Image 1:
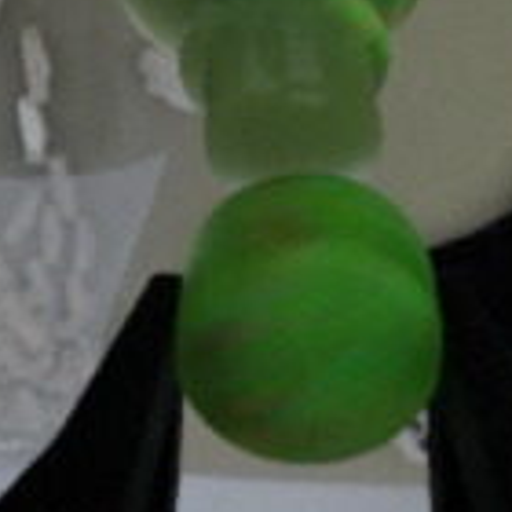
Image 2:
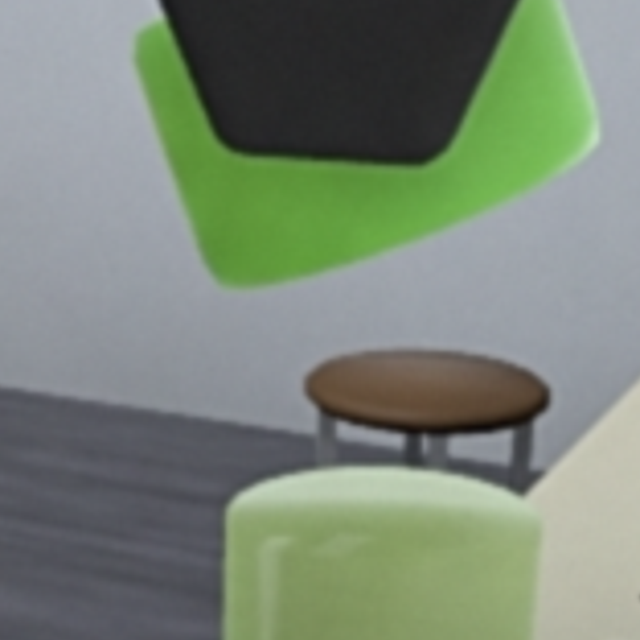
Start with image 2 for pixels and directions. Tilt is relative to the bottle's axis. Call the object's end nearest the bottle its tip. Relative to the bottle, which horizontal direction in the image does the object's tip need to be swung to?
Left
